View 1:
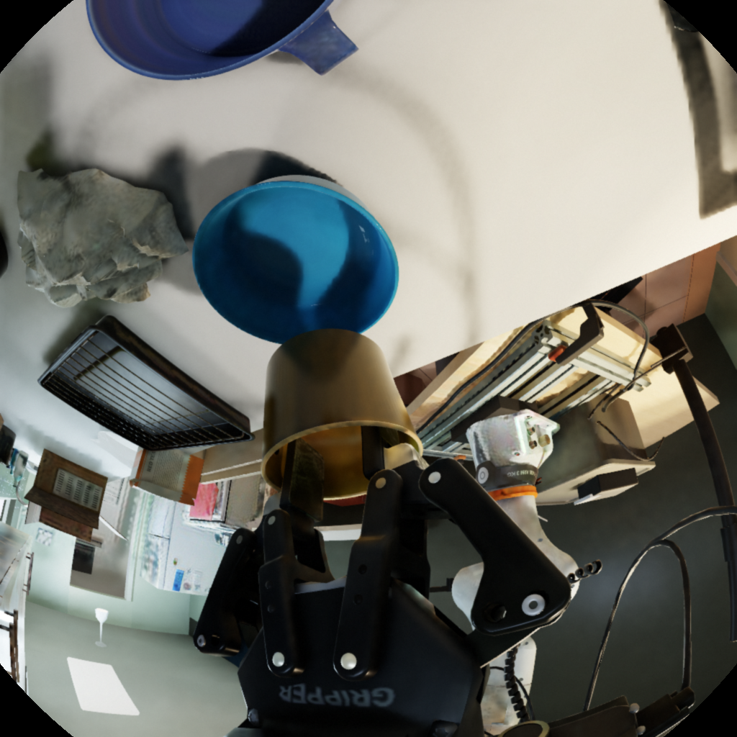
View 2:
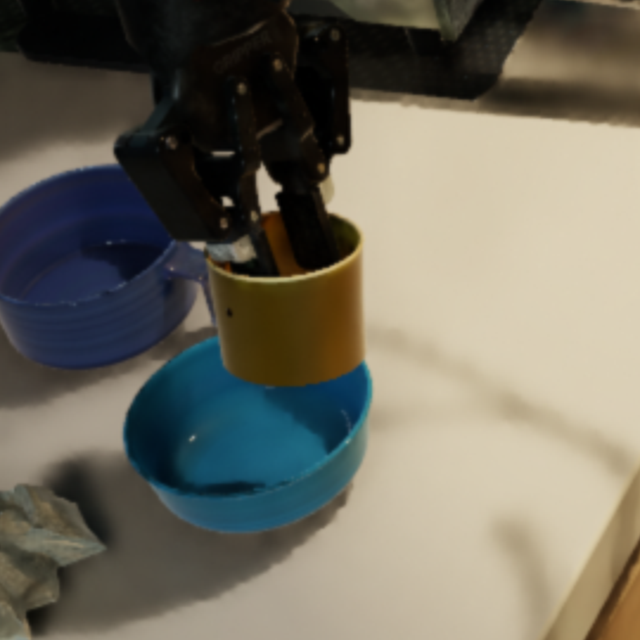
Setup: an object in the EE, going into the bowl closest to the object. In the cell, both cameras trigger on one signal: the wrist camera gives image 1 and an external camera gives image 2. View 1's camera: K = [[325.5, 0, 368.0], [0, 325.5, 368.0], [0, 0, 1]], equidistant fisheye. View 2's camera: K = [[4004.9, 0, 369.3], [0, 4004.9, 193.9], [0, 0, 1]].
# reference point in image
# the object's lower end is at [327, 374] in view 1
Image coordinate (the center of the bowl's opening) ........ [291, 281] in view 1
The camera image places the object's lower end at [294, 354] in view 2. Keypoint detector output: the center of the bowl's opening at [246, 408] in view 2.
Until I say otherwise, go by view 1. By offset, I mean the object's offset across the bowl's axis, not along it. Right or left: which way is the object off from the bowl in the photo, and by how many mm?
Right, 28.3 mm
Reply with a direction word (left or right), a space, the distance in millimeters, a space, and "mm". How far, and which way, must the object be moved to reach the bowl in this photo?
left 28.3 mm
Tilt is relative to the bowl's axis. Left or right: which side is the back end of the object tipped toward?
Right
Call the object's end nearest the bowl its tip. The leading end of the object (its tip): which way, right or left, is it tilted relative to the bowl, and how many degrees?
Left, 9.7°
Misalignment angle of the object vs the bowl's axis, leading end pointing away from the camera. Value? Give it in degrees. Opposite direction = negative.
11.1
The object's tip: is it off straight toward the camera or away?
Away, by 11.1°.
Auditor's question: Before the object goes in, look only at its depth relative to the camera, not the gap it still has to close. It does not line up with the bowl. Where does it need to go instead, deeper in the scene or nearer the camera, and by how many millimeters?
Nearer the camera, 24.0 mm
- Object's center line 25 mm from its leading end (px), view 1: [333, 412]
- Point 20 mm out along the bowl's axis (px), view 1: [284, 306]
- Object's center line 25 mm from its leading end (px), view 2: [289, 305]
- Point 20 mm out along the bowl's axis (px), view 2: [236, 376]
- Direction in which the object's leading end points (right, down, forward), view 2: [0.09, 0.90, 0.43]
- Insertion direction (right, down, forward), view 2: [0.22, 0.77, 0.60]
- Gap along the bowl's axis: 0.0412 m
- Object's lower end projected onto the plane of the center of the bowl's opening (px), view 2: [315, 422]
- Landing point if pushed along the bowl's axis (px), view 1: [333, 318]
